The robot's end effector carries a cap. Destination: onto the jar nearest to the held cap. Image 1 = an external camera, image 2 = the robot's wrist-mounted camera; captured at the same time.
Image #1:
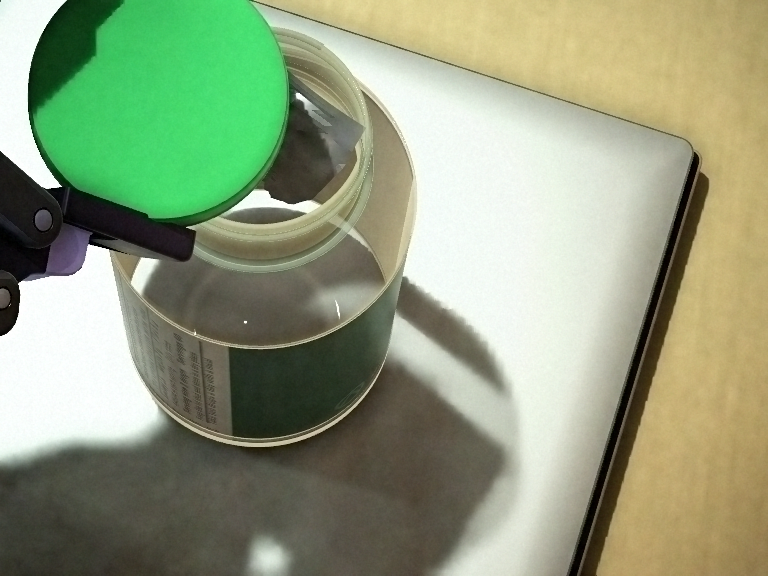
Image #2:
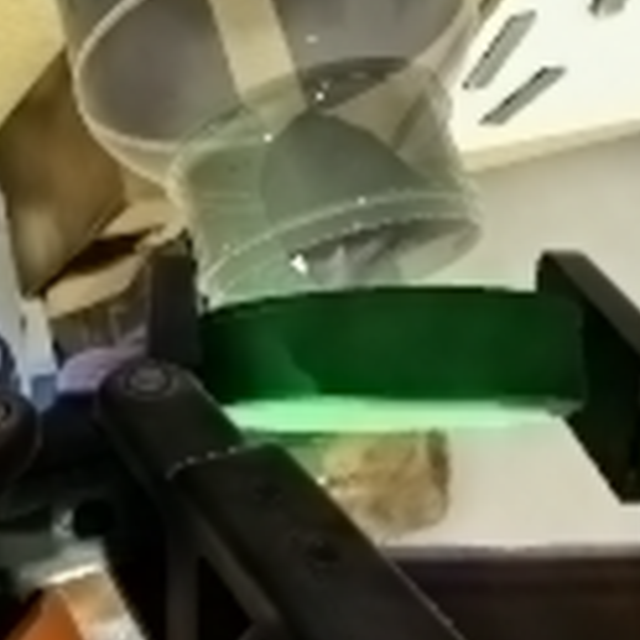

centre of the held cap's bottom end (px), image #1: (159, 100)
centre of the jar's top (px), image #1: (259, 125)
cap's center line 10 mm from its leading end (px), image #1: (159, 93)
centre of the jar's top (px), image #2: (348, 274)
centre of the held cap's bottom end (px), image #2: (375, 325)
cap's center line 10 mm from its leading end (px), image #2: (380, 390)
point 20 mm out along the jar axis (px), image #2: (383, 381)
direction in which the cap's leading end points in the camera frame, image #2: [-0.01, -0.95, 0.32]
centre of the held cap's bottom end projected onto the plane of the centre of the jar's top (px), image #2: (346, 237)
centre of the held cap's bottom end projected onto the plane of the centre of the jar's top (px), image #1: (161, 124)
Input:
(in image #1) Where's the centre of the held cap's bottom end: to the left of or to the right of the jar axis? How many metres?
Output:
0.023 m left
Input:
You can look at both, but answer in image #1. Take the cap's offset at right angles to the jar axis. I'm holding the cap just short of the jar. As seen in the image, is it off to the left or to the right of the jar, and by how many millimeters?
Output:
To the left, 23 mm
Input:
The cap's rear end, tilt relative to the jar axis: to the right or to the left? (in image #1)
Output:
right
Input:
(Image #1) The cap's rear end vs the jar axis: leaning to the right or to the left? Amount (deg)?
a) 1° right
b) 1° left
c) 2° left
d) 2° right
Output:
d
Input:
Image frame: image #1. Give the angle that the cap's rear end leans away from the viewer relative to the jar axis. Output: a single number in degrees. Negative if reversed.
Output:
-14
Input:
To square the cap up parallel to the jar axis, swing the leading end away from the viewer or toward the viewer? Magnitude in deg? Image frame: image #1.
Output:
14° toward
